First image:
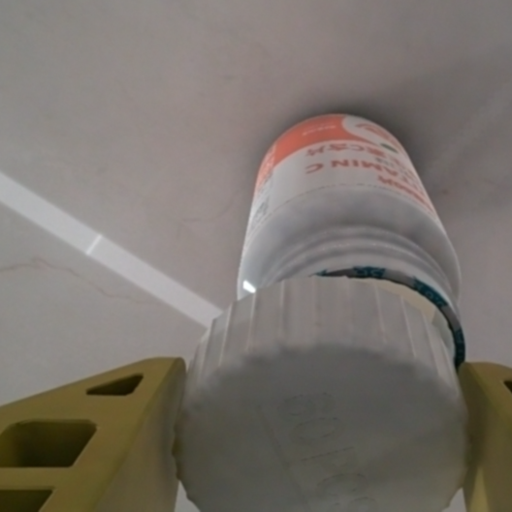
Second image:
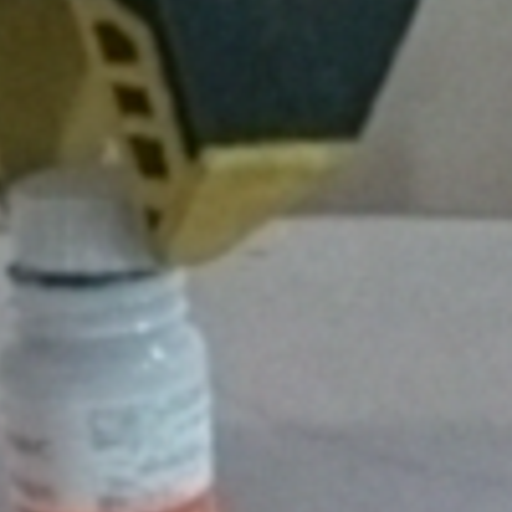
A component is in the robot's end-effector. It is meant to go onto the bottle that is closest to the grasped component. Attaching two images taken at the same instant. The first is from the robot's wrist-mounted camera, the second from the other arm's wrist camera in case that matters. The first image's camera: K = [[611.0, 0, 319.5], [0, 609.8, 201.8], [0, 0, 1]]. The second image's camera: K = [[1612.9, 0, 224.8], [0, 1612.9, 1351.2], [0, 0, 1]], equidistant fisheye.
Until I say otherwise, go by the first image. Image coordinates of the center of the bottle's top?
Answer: (358, 362)

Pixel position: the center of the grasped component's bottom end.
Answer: (321, 386)

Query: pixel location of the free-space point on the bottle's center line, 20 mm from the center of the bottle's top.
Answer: (371, 458)

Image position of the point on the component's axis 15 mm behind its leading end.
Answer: (323, 462)

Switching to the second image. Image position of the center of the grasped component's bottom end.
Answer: (117, 248)

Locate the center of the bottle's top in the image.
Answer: (92, 260)

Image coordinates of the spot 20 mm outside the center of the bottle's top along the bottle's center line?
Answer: (85, 171)

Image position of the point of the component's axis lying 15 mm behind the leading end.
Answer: (114, 180)

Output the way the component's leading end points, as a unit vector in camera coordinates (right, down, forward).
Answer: [0.01, 0.60, 0.80]

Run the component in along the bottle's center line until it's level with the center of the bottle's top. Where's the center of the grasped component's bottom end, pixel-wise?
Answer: (118, 263)

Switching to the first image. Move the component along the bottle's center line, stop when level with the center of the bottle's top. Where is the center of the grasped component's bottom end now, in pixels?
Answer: (320, 373)

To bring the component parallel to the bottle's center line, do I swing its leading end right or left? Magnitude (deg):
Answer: left, 1°

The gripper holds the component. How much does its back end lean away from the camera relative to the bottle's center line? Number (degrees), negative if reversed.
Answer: +1

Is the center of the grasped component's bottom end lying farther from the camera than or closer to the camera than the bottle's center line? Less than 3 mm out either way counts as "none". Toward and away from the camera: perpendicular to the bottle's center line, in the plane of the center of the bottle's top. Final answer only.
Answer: none

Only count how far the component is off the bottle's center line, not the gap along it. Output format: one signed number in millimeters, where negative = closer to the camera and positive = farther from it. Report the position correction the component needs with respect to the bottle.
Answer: -1.4

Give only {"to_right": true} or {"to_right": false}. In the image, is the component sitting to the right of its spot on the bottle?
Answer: {"to_right": false}

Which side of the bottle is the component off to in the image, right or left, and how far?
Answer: Left, 6.4 mm
